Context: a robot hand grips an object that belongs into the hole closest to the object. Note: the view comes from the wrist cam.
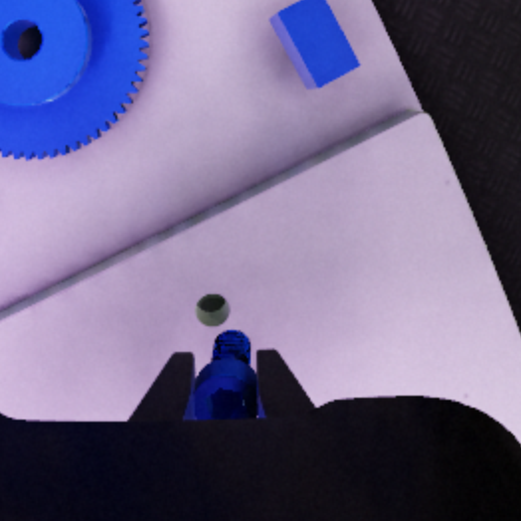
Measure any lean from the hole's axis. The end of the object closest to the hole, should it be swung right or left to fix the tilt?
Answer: It should be swung left.
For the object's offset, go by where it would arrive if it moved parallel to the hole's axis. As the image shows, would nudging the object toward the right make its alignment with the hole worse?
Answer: Yes
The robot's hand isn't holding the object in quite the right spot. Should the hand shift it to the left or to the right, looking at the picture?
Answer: It should shift it to the left.
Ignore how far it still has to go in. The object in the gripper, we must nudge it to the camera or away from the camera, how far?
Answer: Away from the camera, 1.2 mm.
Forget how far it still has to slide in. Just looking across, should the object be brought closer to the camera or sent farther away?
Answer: farther away
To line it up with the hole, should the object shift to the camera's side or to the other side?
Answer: the other side
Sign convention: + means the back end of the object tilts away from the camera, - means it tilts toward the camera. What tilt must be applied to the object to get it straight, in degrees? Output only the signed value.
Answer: -5
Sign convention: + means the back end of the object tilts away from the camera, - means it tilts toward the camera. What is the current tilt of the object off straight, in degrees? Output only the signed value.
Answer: +5
